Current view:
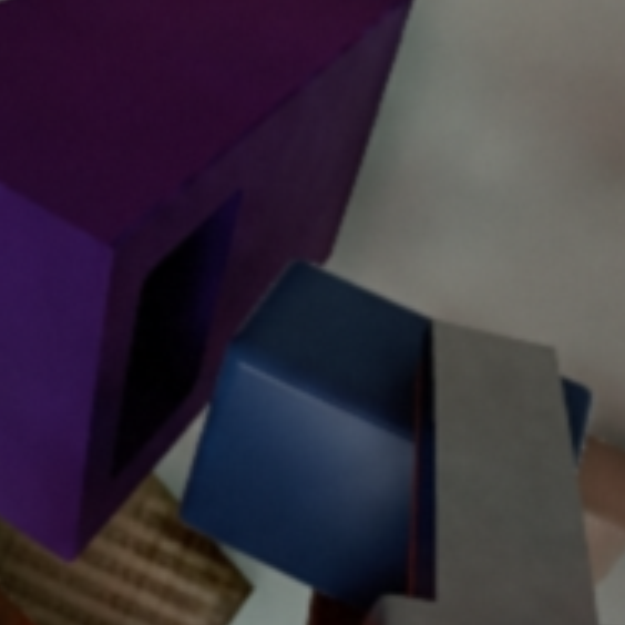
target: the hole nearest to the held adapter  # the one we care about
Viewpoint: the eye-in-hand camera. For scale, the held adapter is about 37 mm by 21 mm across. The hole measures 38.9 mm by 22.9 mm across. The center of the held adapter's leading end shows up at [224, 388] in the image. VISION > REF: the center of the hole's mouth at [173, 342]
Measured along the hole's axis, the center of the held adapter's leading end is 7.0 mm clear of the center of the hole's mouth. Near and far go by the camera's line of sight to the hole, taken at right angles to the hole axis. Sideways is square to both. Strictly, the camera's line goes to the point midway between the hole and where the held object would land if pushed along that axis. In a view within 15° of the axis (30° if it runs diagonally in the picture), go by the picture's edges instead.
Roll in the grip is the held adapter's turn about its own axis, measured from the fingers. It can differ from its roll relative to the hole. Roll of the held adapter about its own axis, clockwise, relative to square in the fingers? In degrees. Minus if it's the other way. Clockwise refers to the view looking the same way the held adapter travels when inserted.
2

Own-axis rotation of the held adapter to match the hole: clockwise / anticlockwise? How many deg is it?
anticlockwise, 2°

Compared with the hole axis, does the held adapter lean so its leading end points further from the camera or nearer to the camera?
nearer

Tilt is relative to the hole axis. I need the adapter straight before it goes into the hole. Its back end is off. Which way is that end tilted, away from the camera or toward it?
Away from the camera.

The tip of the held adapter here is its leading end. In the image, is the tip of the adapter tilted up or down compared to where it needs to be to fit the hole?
down

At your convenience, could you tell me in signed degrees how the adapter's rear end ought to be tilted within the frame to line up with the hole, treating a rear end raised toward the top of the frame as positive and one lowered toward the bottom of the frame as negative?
-2°

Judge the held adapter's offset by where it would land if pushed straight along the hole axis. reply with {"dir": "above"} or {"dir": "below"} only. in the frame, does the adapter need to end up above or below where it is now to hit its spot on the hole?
{"dir": "above"}

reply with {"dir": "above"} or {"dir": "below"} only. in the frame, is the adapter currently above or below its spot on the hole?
{"dir": "below"}

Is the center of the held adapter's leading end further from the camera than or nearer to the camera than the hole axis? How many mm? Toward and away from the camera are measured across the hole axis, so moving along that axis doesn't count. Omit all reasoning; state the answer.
further, 7.9 mm

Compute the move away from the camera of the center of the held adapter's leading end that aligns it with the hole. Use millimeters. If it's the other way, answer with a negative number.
-7.9
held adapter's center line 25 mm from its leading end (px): [395, 471]
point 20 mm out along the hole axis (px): [311, 417]
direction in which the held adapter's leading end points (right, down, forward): [-0.89, -0.39, 0.23]
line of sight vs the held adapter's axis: 80°
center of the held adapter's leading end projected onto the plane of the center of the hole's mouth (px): [179, 364]
